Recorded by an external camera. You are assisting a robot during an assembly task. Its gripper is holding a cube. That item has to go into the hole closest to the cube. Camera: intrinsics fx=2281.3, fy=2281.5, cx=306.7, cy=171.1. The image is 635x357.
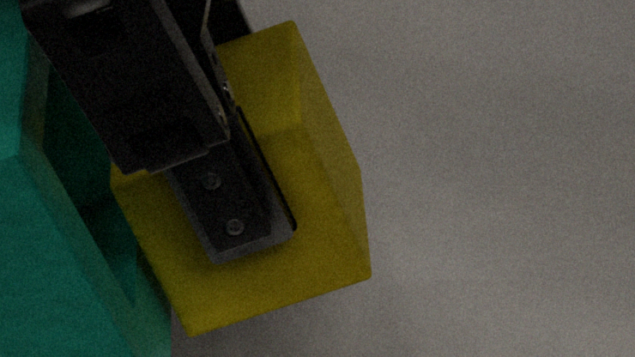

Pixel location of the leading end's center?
[150, 208]
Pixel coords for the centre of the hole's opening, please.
[93, 171]
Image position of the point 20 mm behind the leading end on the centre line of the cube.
[223, 183]
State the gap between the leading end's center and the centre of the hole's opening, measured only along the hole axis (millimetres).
3
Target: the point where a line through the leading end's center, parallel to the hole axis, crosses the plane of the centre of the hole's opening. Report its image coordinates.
[139, 212]
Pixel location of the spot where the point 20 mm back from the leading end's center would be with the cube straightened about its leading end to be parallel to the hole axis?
[223, 182]
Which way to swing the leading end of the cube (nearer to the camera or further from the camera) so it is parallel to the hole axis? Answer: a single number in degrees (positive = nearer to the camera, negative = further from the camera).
-1
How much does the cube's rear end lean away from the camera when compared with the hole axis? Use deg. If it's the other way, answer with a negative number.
1
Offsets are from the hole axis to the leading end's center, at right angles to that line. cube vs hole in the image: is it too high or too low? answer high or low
low
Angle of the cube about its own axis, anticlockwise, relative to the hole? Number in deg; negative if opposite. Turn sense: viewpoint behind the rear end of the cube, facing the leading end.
-1
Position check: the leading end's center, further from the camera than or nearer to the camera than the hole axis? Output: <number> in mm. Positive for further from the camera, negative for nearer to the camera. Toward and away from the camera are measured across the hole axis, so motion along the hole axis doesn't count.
28
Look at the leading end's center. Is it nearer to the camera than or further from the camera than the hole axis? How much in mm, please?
28 mm further
